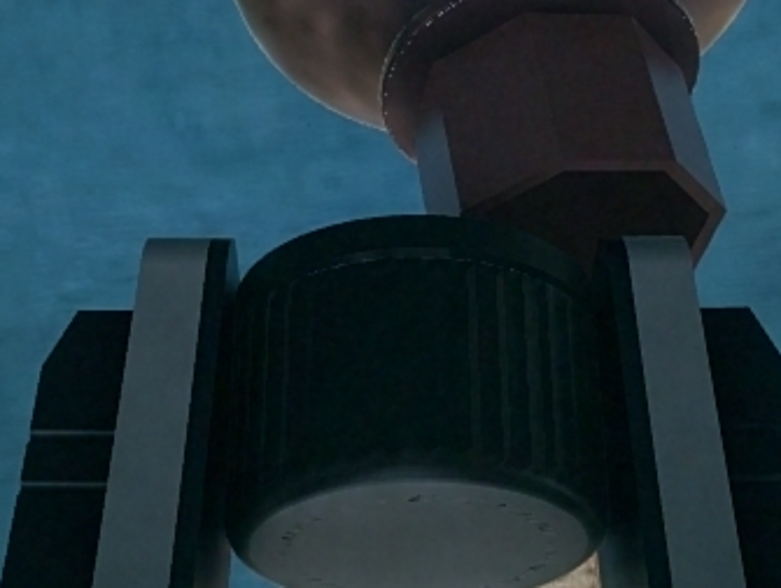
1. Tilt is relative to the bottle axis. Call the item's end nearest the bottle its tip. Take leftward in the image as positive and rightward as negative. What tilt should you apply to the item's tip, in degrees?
7°

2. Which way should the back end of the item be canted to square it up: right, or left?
It should be canted right.

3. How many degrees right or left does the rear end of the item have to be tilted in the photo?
7° right.

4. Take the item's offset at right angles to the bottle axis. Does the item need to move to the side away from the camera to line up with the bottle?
Yes

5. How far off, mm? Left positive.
14.7 mm

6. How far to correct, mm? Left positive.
-14.7 mm

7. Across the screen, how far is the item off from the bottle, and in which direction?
14.7 mm to the left

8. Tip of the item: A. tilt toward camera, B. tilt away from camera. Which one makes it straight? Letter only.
B
